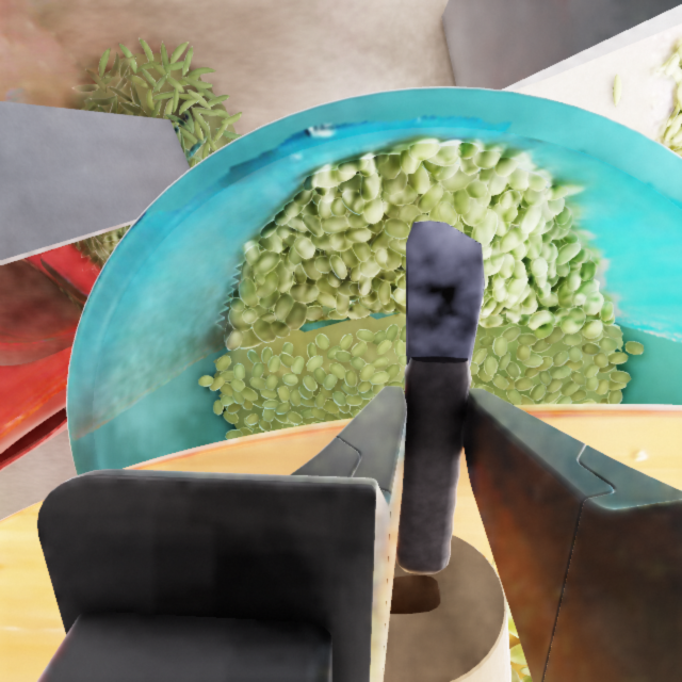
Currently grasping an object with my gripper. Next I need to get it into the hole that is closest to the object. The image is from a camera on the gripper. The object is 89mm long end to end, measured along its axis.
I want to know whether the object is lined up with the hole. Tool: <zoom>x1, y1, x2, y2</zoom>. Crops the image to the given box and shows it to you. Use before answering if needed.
<zoom>320, 310, 620, 610</zoom>
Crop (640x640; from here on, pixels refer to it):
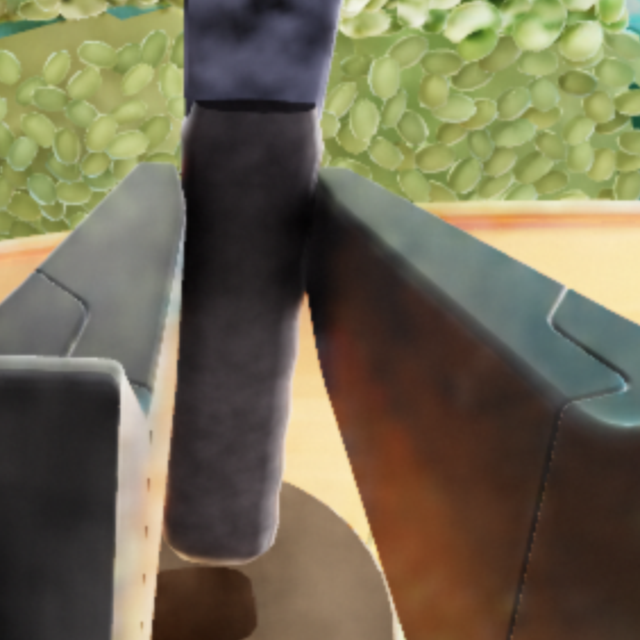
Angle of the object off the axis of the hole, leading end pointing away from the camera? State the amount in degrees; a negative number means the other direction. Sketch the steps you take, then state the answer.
If it were straight, the object would be seen about 43° from end-on
It's seen about 42° from end-on
Its rear end leans 43 - 42 = 1° toward the camera, so its leading end points away from the camera
Final answer: 1
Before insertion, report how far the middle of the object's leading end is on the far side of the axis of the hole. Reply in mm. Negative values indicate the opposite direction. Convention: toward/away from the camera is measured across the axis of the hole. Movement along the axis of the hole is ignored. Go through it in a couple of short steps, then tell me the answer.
Leading end at [213, 549], hole at [189, 606]
Gap along the axis ≈ 7.3 mm
Pushed straight in, it lands at [220, 593]
Its miss has a component of 9.5 px away from the camera
Scale that way ≈ 6.91 px/mm
Offset = 9.5 / 6.91 = 1.4 mm
Final answer: 1.4
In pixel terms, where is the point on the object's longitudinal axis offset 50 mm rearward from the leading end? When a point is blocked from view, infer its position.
[247, 195]
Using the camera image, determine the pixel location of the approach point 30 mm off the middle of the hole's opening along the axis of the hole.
[157, 414]
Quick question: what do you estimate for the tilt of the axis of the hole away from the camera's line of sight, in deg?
40 degrees
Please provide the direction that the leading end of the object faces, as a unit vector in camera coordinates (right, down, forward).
[-0.01, 0.92, 0.39]
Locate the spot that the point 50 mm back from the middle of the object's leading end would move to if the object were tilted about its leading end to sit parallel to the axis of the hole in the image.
[161, 194]
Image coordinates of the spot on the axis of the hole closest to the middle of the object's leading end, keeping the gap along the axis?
[182, 562]
